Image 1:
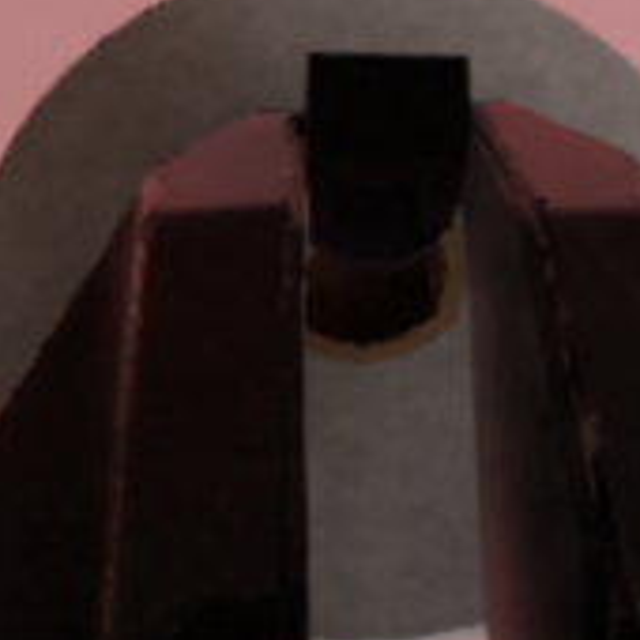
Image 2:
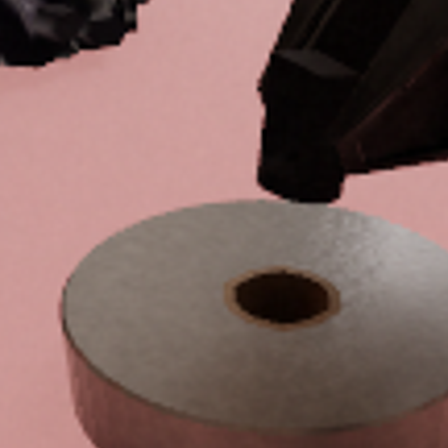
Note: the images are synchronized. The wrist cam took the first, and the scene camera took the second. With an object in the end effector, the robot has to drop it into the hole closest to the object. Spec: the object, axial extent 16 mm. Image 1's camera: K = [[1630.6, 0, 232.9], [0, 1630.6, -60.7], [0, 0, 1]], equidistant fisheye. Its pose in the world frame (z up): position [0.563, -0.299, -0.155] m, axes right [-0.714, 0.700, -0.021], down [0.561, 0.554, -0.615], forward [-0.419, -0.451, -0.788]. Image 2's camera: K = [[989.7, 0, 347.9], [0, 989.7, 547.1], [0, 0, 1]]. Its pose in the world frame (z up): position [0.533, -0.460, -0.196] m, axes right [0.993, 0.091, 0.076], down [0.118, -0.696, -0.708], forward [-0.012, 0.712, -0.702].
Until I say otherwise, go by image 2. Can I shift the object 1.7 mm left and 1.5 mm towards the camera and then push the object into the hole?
No. Tilt the object's top 6 degrees left and 6 degrees towards the camera, pivoting on its leading end. Then make that move, and push it straight in.
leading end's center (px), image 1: (372, 197)
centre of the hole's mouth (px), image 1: (359, 265)
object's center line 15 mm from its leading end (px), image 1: (387, 112)
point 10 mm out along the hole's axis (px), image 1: (366, 204)
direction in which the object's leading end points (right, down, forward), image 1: [0.02, 0.49, 0.87]
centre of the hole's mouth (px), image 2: (282, 296)
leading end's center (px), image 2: (298, 190)
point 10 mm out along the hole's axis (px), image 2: (284, 231)
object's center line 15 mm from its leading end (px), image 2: (316, 71)
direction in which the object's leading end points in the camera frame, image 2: [-0.18, 0.76, 0.62]
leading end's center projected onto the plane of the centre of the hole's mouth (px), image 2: (294, 291)
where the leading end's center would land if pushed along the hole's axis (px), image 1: (362, 291)
